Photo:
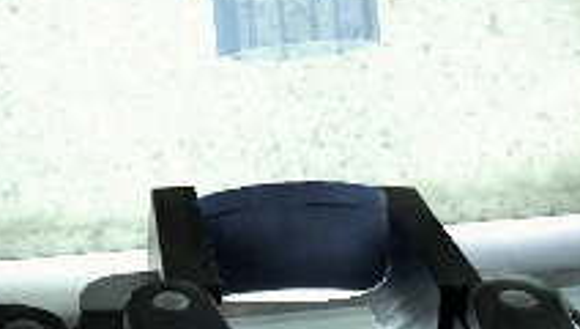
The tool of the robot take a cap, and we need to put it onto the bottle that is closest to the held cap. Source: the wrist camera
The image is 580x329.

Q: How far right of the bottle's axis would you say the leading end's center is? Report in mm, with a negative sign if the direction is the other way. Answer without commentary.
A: -4
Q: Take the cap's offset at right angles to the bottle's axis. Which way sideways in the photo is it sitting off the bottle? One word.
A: left
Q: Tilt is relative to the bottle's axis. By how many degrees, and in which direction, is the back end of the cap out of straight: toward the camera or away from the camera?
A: 12°, toward the camera
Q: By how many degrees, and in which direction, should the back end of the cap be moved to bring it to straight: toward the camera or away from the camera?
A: 12°, away from the camera
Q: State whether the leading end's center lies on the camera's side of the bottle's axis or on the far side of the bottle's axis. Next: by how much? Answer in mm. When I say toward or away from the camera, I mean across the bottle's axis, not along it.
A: Unclear from this view: somewhere between 3 mm to the camera's side and 14 mm to the far side. I'd look again from closer, or from another side.
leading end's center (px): (285, 201)
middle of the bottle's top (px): (299, 52)
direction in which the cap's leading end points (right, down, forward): [-0.03, -0.96, 0.29]
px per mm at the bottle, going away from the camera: 0.7
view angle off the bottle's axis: 84°
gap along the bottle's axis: 24 mm
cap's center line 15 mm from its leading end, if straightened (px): (292, 293)
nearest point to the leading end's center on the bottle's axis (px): (312, 199)
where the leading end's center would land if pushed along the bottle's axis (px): (273, 56)
